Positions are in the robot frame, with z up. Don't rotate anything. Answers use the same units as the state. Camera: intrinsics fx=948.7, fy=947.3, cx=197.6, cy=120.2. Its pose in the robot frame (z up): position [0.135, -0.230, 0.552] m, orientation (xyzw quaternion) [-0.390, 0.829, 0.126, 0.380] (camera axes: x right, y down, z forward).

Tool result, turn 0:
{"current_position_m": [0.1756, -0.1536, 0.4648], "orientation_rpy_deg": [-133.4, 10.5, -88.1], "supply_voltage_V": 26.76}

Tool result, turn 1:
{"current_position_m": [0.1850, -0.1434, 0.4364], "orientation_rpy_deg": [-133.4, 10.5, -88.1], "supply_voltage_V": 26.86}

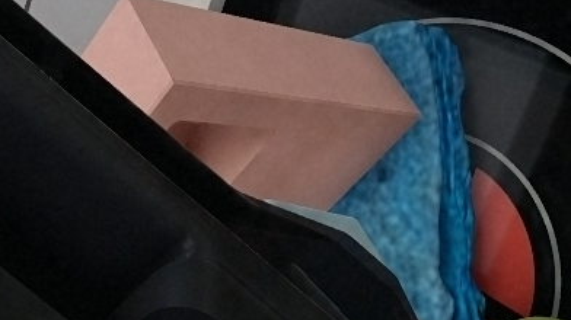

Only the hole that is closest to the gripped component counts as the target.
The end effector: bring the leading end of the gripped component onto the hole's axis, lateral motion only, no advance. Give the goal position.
[0.1850, -0.1339, 0.4321]

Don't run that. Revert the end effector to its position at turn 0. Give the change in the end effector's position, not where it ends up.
[-0.0094, -0.0102, 0.0284]

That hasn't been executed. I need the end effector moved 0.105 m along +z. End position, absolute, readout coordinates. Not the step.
[0.1850, -0.1434, 0.5414]
